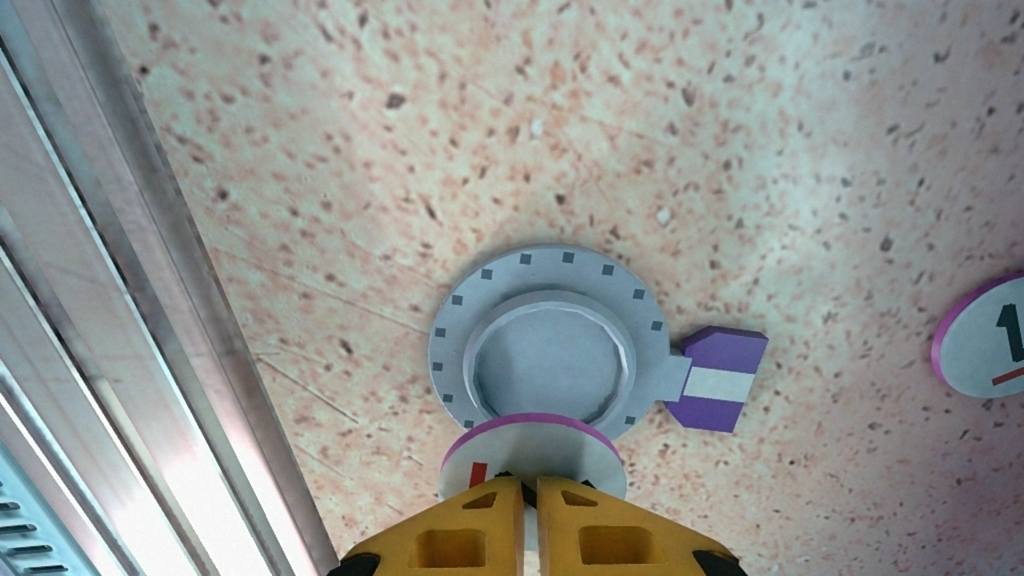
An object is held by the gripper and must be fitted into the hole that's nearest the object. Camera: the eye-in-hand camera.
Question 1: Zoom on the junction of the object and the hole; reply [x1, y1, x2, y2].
[350, 170, 750, 570]
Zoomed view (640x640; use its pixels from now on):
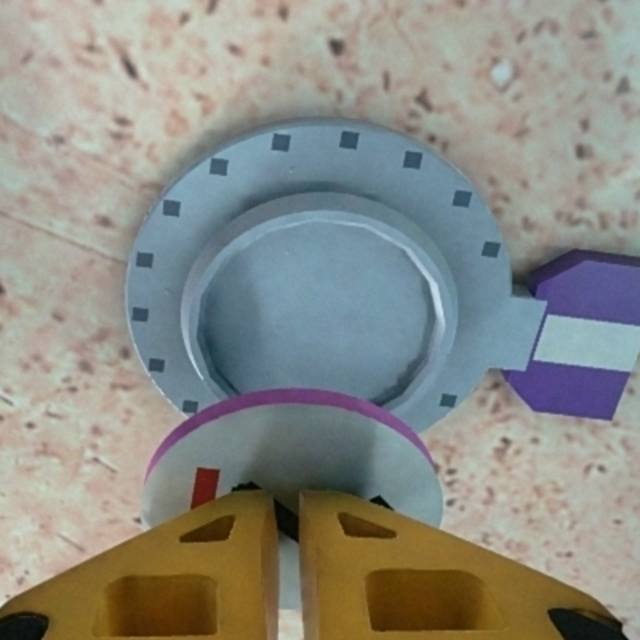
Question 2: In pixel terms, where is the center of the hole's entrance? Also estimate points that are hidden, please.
(320, 331)
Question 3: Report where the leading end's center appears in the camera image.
(290, 497)
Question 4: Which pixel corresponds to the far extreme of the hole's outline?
(326, 429)
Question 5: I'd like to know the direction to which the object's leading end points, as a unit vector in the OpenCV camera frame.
[0.00, -0.45, 0.89]
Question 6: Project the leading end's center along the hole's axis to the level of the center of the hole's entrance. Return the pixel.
(285, 363)
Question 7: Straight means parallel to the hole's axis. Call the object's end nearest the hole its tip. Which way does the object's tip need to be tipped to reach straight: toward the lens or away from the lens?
Away from the lens, by 6°.
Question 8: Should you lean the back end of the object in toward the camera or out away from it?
toward
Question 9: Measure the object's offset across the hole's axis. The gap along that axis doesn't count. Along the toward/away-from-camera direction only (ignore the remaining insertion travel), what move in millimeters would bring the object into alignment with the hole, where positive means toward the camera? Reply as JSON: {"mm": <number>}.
{"mm": 6}
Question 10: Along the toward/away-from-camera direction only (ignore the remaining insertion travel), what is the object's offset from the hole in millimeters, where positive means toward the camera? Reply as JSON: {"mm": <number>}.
{"mm": -6}
